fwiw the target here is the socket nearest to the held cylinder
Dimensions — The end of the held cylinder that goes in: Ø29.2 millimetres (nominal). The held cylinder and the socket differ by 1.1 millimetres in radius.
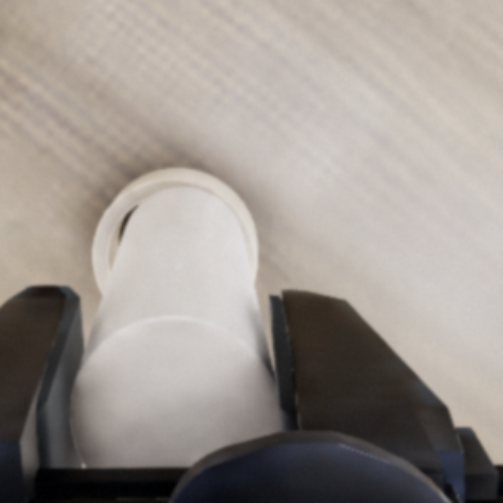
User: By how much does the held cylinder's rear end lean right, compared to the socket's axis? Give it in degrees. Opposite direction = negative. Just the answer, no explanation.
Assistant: 4.0
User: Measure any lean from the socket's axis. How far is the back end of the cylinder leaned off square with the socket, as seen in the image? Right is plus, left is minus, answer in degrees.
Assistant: 4.0°
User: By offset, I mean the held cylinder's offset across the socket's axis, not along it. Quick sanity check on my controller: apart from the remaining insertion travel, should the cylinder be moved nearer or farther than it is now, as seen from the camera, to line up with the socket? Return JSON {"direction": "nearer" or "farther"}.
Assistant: {"direction": "farther"}
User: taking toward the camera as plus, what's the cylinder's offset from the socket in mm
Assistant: +5 mm
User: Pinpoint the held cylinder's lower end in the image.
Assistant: (183, 246)
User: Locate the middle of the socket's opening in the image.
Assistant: (173, 260)
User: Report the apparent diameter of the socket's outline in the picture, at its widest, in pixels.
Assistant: 134
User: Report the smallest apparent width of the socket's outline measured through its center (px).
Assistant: 128
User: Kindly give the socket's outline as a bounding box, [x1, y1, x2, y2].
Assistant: [107, 195, 239, 324]
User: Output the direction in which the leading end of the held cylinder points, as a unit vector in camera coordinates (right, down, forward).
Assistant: [0.07, -0.11, 0.99]
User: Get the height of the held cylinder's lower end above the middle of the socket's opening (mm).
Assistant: 3
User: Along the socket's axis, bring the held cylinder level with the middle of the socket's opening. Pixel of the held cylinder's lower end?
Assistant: (184, 242)
